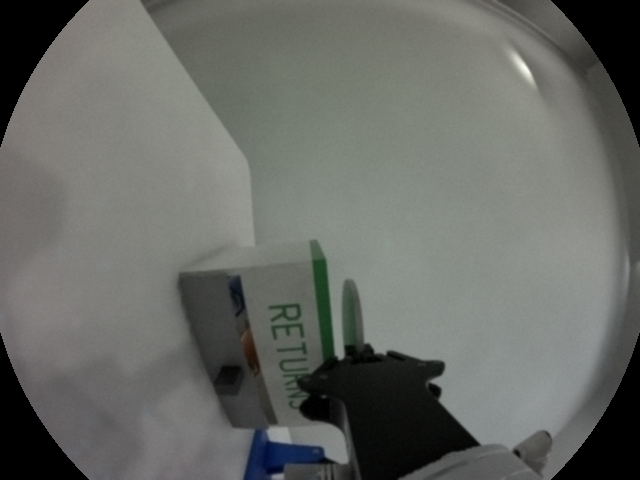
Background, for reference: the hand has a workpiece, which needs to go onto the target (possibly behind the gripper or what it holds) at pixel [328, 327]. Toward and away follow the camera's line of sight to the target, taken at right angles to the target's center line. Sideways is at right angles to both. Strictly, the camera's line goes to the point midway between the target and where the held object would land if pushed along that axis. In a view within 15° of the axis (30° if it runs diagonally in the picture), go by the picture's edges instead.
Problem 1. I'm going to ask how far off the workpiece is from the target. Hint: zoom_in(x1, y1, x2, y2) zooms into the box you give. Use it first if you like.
zoom_in(100, 100, 480, 480)
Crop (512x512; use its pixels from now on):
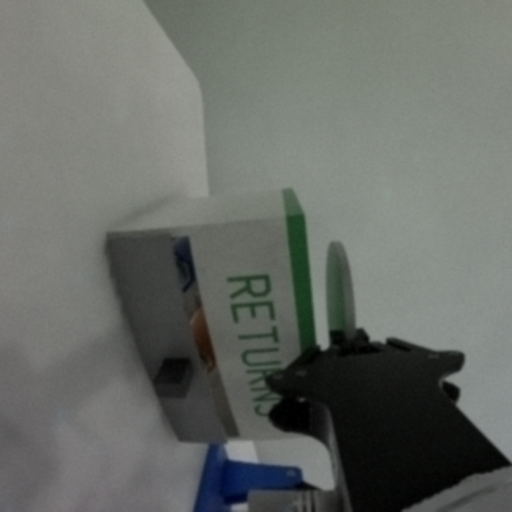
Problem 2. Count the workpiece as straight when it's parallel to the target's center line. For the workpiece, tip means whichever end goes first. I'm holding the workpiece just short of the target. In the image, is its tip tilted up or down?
Up
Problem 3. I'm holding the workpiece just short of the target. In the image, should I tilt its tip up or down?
Down
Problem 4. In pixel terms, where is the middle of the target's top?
(307, 305)
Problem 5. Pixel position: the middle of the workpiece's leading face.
(333, 311)
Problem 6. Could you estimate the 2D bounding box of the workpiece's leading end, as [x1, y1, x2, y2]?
[325, 241, 346, 380]
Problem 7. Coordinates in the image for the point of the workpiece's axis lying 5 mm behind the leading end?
(340, 310)
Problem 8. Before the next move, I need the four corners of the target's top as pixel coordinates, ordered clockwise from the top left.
(292, 187), (305, 213), (324, 435), (308, 347)
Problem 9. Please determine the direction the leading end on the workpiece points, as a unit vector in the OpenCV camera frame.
[-1.00, 0.04, -0.02]
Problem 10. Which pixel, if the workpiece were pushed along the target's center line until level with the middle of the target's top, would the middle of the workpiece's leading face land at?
(309, 314)
